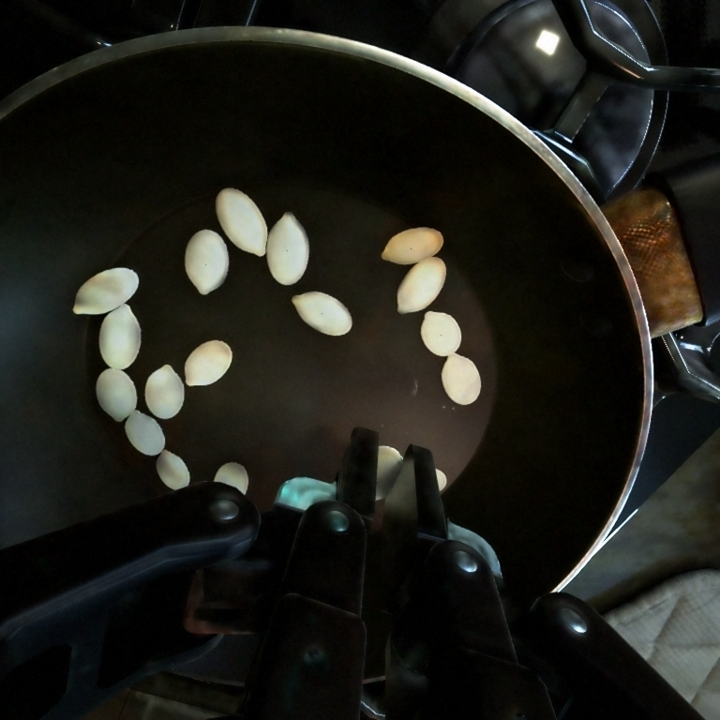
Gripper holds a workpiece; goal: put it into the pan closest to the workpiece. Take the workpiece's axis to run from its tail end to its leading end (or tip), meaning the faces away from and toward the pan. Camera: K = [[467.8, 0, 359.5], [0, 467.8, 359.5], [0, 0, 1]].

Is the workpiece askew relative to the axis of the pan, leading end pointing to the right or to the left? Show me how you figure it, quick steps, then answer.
Leading end at (379, 469)
10 mm back along its center line: (375, 498)
If it were straight, that would be at (381, 495)
The difference has a component of 5.9 px to the left
At about 3.91 px/mm, that's 5.9 / 3.91 = 1.5 mm
Its tail end leans asin(1.5 / 10) = 9° that way, so its leading end points to the right
Answer: Right
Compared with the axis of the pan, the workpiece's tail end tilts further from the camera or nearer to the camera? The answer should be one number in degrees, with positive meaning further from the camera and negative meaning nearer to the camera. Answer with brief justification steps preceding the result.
Leading end at (379, 469)
10 mm back along its center line: (375, 498)
If it were straight, that would be at (381, 495)
The difference has a component of 4.8 px further from the camera
At about 3.08 px/mm, that's 4.8 / 3.08 = 1.6 mm
Its tail end leans asin(1.6 / 10) = 9° that way, so its leading end points nearer to the camera
Answer: 9
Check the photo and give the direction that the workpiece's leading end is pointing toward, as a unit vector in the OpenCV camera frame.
[0.15, -0.55, 0.82]
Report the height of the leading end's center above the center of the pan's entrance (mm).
2.8 mm
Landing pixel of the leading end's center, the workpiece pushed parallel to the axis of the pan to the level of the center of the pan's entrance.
(379, 463)
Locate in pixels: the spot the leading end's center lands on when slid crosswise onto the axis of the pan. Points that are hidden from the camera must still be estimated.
(280, 469)
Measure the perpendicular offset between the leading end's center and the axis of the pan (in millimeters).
27.1 mm
